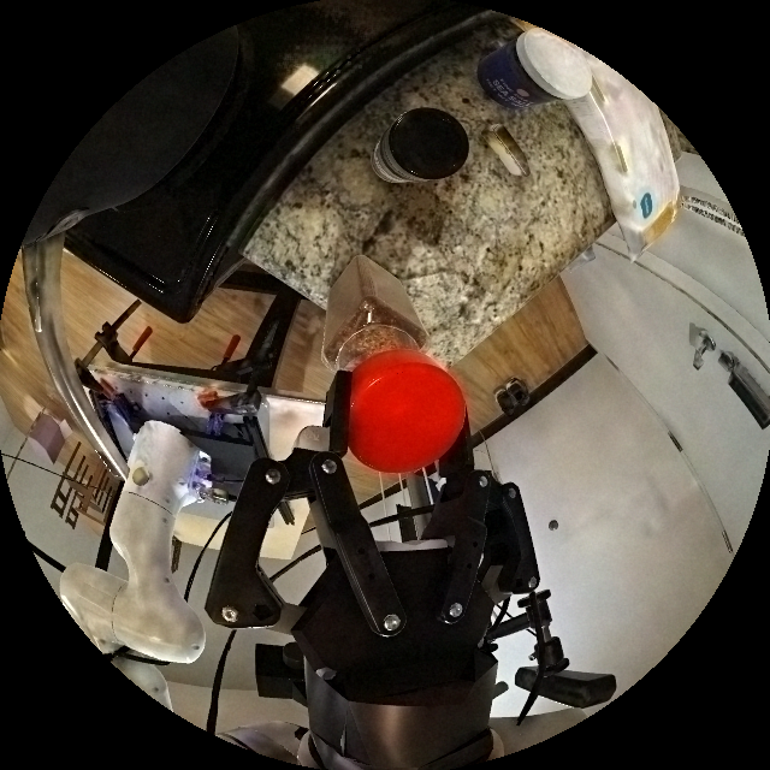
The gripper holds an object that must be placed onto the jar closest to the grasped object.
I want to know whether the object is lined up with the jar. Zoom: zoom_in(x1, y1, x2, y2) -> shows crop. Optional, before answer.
zoom_in(250, 270, 460, 480)
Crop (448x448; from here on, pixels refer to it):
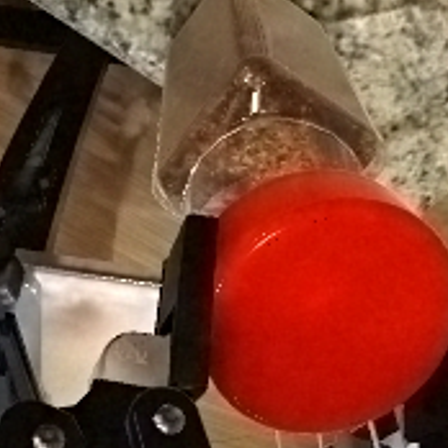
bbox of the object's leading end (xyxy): [189, 167, 423, 385]
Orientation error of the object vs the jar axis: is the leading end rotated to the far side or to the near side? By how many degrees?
far side, 18°
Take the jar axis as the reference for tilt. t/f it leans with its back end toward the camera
true
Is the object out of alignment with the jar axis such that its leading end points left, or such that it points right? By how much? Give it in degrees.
left, 9°
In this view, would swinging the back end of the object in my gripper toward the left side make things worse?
No
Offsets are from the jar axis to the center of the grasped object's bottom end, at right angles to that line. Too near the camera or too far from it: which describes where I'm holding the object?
Too near the camera.
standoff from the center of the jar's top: 19 mm
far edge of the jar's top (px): (299,310)
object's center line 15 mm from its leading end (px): (331,316)
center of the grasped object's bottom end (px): (312,285)
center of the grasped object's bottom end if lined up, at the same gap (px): (295,299)
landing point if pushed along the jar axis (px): (301,234)
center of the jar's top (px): (285,248)
